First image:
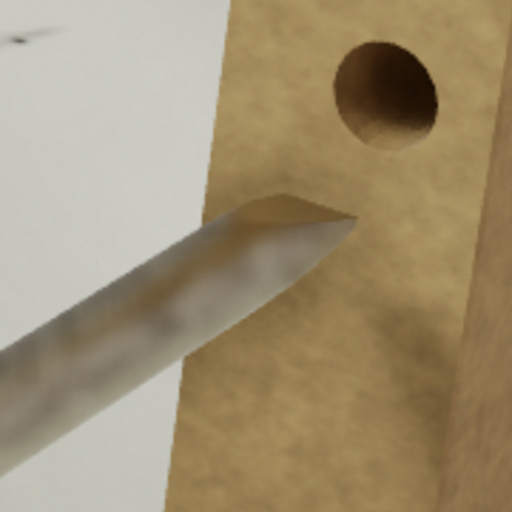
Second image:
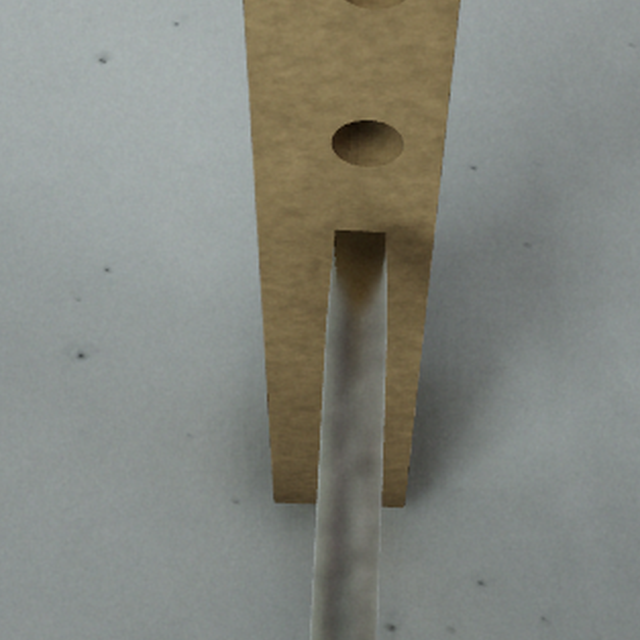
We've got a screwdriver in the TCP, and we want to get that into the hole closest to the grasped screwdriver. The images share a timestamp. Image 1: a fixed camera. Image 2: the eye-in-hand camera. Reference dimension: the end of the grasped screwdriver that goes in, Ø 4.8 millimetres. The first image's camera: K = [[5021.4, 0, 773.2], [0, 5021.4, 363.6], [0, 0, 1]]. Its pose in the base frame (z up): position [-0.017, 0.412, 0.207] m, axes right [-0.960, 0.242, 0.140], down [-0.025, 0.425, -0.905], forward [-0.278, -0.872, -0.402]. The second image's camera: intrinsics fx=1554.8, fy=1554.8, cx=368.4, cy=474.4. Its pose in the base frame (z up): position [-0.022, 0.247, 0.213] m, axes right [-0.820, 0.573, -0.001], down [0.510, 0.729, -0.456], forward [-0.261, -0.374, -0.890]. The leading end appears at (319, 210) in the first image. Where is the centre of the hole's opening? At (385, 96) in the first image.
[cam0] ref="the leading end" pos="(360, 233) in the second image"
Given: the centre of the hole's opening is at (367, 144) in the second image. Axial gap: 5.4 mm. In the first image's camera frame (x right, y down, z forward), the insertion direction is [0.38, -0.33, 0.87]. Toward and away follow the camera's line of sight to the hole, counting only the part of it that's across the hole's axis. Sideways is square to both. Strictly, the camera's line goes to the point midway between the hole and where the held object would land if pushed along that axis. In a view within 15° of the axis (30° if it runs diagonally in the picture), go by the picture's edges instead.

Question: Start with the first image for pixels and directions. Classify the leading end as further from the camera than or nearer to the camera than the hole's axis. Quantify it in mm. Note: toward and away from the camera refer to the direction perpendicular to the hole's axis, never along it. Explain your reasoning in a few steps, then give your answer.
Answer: The first image: leading end at (319, 210), hole at (385, 96)
The second image: leading end at (360, 233), hole at (367, 144)
Let g be the gap along the axis, d the offset away from the first image's camera, and s the offset downward in the first image
s ≈ 3.0 mm
In the first image it looks 5.8 mm out along the axis: 0.53 g + 0.85 d - 0.01 s = 5.8
In the second image it looks 7.1 mm out along the axis: 0.78 g + 0.45 d + 0.44 s = 7.1
Solving: g = 5.4 mm, d = 3.5 mm
Final answer: Further, 3.5 mm
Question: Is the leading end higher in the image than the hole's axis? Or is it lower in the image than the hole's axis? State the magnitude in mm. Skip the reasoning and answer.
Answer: Lower, 3.0 mm
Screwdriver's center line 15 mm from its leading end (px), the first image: (174, 302)
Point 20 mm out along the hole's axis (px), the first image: (196, 215)
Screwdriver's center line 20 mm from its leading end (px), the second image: (351, 448)
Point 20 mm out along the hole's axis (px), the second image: (359, 356)
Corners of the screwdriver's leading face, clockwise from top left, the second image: (334, 227), (386, 229), (386, 239), (334, 236)
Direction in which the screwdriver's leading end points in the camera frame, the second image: [0.03, -0.89, 0.46]
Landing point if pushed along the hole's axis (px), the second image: (362, 179)
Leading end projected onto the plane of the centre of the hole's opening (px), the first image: (368, 178)
